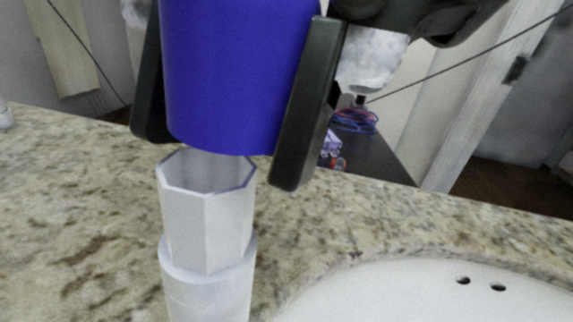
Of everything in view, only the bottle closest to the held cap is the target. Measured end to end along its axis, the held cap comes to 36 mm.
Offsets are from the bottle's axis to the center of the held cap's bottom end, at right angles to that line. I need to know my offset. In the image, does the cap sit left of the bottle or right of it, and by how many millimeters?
Right of it, 8.0 mm
